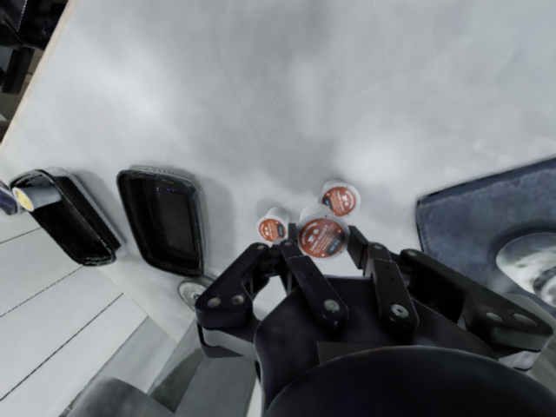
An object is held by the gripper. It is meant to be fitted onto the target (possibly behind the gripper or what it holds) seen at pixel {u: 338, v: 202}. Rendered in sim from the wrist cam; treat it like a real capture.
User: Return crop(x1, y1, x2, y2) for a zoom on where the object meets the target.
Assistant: crop(240, 130, 380, 270)
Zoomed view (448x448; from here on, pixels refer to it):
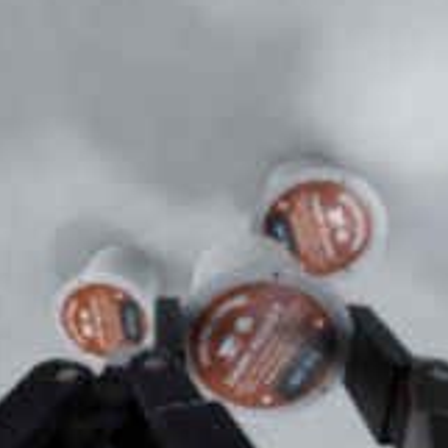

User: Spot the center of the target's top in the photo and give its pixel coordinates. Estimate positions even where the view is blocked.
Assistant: (316, 231)

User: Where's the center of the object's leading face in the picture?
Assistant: (245, 282)

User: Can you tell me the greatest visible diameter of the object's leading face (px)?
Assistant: 107 px

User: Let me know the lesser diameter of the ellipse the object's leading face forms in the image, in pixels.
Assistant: 96 px

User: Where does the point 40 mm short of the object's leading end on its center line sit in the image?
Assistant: (259, 339)

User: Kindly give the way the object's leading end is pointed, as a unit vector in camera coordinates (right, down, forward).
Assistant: [0.10, -0.36, 0.93]

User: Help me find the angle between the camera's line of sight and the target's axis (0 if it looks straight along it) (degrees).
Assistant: 25°

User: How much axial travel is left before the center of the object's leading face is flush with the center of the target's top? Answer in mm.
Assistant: Hard to tell from this far: roughly 14 to 38 mm. A closer look would settle it.

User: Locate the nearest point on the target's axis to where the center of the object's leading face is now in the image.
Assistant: (324, 270)

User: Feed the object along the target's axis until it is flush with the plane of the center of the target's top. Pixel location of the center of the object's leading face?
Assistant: (247, 243)

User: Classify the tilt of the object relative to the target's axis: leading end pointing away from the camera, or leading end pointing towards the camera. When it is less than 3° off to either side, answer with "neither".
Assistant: away

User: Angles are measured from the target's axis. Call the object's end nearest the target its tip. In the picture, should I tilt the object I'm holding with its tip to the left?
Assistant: No

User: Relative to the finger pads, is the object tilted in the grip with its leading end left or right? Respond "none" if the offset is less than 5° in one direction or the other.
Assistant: none
